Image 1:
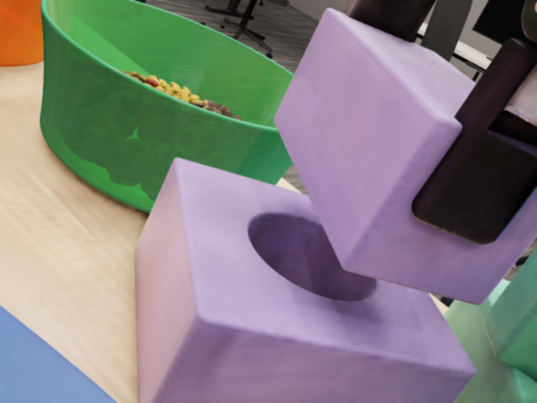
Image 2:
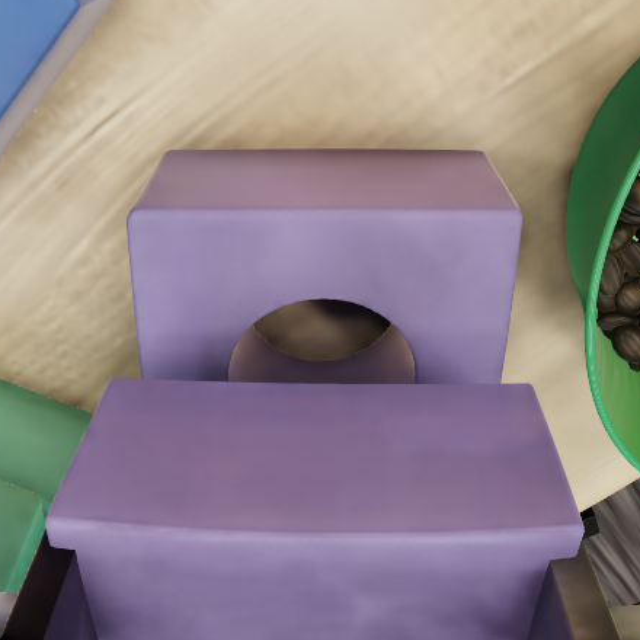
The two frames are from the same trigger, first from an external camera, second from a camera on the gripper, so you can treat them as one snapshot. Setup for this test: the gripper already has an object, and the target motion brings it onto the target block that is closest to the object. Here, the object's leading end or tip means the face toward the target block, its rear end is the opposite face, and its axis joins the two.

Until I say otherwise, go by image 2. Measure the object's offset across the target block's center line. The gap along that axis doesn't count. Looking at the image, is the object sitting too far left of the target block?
Yes

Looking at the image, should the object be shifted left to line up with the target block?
No

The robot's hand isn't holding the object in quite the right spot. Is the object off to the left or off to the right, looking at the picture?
It's off to the left.

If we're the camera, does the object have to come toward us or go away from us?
toward us

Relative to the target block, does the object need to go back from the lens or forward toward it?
Forward toward the lens, 5 mm.

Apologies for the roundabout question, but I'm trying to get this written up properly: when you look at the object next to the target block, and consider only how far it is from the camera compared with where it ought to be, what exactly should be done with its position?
Move it closer to the camera
